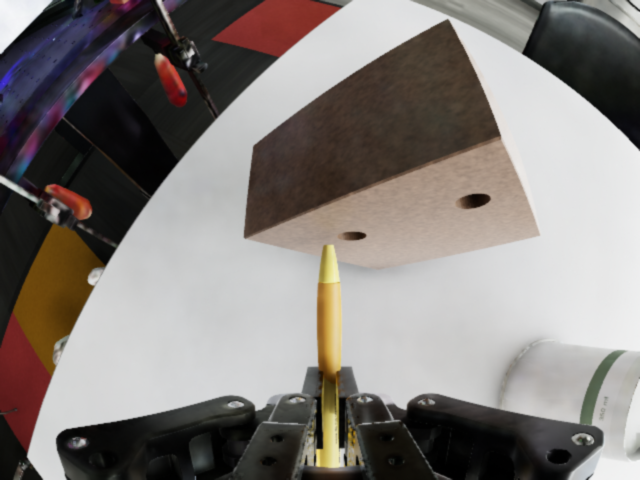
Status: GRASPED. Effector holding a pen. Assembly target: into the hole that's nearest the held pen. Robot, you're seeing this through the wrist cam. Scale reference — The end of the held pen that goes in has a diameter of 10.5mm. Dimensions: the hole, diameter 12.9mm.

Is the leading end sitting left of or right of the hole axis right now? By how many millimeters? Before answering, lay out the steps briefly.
Leading end at [328, 244], hole at [351, 236]
Gap along the axis ≈ 5.0 mm
Pushed straight in, it lands at [328, 233]
Its miss has a component of 23.4 px left
Scale that way ≈ 2.33 px/mm
Offset = 23.4 / 2.33 = 10.0 mm
=> left, 10.0 mm

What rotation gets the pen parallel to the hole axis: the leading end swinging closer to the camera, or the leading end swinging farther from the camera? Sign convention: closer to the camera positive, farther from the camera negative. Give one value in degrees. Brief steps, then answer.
If it were straight, the pen would be seen about 74° from end-on
It's seen about 88° from end-on
Its tail end leans 88 - 74 = 14° farther from the camera, so its leading end points closer to the camera
=> -14

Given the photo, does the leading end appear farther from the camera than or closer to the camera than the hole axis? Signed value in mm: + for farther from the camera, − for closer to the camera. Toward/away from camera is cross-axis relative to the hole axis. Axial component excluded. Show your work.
Leading end at [328, 244], hole at [351, 236]
Gap along the axis ≈ 5.0 mm
Pushed straight in, it lands at [328, 233]
Its miss has a component of 3.3 px closer to the camera
Scale that way ≈ 0.72 px/mm
Offset = 3.3 / 0.72 = 4.6 mm
=> -4.6

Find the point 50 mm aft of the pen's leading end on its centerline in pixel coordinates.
[329, 360]
